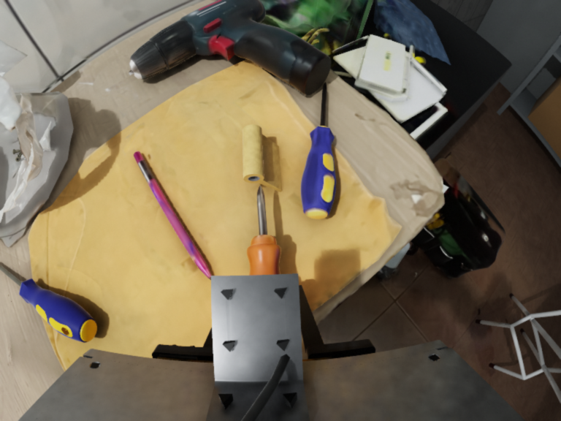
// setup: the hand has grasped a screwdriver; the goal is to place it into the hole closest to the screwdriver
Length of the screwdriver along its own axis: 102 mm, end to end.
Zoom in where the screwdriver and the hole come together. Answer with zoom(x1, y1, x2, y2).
zoom(190, 140, 290, 240)
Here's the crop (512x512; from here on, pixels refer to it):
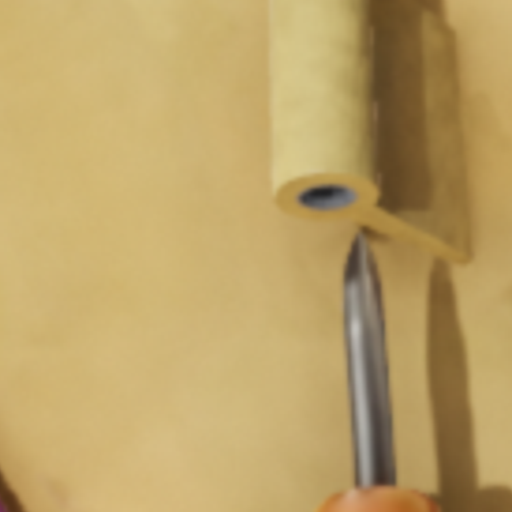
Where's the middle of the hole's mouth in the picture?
[326, 197]
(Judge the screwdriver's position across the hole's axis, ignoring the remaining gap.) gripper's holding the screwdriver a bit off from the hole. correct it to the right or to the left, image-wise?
to the left
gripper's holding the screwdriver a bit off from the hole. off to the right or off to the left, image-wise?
to the right
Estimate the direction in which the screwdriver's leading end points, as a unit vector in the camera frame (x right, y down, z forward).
[-0.06, -0.94, 0.35]
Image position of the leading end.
[360, 233]
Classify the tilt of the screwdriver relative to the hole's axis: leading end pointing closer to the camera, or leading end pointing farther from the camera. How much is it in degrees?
0 degrees
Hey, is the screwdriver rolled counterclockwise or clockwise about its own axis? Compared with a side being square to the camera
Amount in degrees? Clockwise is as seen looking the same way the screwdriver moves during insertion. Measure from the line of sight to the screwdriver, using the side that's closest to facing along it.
Hard to tell from this view: somewhere between 4 degrees counterclockwise and 46 degrees counterclockwise. I'd look again from closer, or from another side.
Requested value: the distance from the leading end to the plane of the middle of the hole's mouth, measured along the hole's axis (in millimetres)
5.9
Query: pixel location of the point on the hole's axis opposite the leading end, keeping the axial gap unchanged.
[327, 234]
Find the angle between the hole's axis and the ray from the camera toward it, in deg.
63
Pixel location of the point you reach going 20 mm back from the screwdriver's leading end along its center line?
[365, 364]
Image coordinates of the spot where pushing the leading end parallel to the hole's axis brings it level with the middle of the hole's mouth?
[358, 196]
